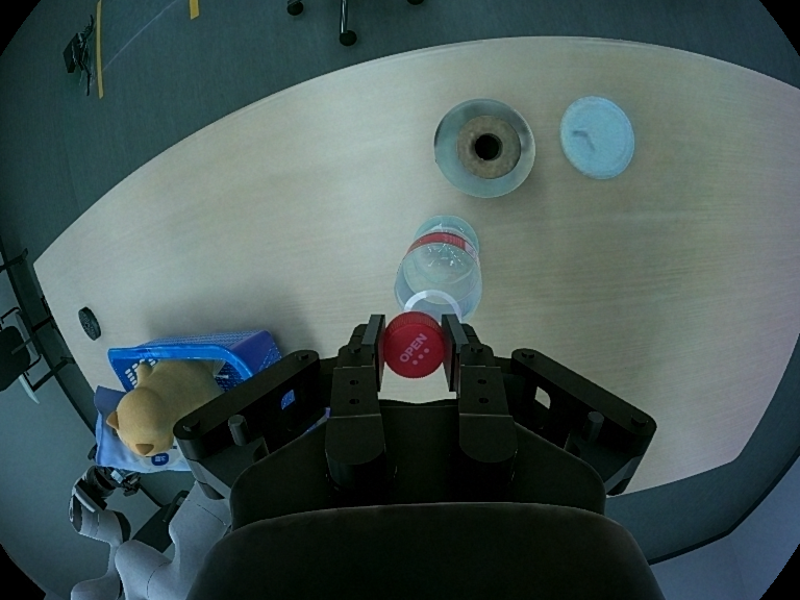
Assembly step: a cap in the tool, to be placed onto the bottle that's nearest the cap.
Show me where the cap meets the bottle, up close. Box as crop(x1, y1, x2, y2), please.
crop(370, 260, 520, 410)
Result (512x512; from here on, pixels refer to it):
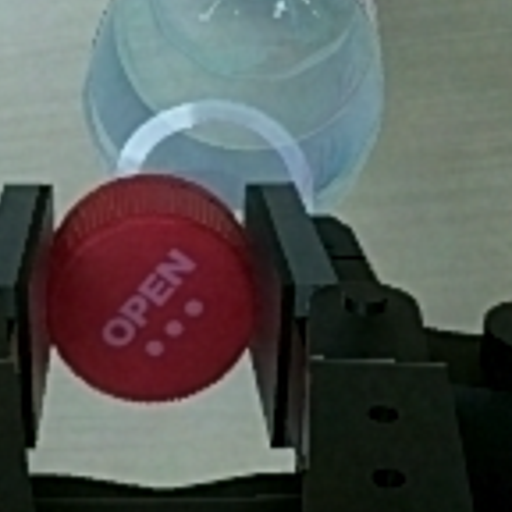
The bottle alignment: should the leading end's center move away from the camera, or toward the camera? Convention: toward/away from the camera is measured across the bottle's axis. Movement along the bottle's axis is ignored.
Toward
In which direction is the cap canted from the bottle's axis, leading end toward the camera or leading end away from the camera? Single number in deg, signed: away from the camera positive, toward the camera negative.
11
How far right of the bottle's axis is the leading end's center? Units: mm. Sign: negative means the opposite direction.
-6.6
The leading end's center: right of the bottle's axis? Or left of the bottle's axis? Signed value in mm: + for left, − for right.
6.6
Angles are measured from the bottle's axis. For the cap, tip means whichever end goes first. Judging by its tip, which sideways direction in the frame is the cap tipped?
Left
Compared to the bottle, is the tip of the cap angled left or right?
Left.
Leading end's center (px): (149,269)
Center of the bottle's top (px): (212,194)
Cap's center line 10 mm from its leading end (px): (150,299)
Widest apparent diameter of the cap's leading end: 203 px
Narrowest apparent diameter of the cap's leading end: 184 px
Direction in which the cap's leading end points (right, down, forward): [0.02, -0.29, 0.96]
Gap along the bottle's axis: 22.7 mm
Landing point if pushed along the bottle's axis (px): (170,191)
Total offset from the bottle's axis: 6.8 mm
